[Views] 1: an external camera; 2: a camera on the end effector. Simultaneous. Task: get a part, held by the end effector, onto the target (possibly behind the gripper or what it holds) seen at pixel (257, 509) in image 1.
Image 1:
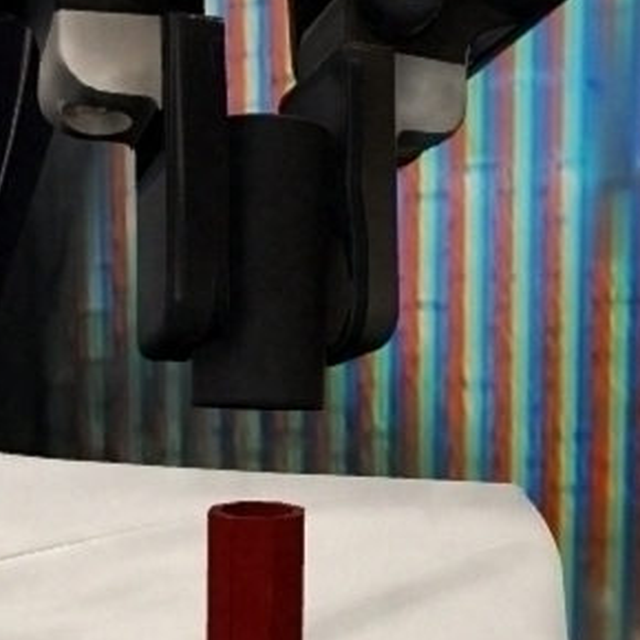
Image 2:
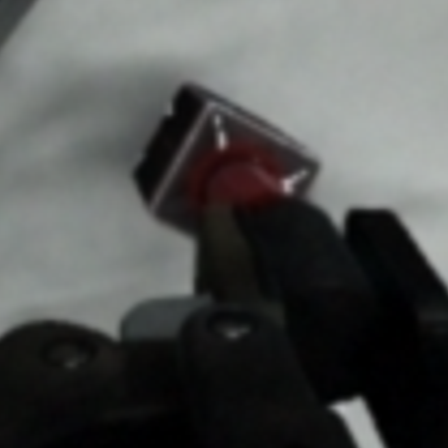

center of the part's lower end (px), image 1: (257, 408)
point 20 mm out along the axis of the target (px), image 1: (256, 350)
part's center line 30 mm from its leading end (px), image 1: (264, 170)
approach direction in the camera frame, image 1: [0.00, 1.00, 0.08]
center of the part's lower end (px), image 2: (285, 248)
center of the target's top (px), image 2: (269, 227)
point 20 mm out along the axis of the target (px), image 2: (297, 258)
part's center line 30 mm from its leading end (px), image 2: (319, 329)
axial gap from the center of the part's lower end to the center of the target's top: 13 mm
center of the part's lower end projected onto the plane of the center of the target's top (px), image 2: (268, 229)
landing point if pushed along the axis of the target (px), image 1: (257, 508)

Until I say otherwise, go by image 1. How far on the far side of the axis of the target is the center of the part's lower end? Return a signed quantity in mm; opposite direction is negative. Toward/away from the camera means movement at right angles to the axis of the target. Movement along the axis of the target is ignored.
0

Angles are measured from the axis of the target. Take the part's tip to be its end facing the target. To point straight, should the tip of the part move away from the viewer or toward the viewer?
away

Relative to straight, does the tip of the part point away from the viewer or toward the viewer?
toward

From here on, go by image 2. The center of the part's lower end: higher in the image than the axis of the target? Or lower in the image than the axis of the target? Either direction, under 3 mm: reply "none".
none
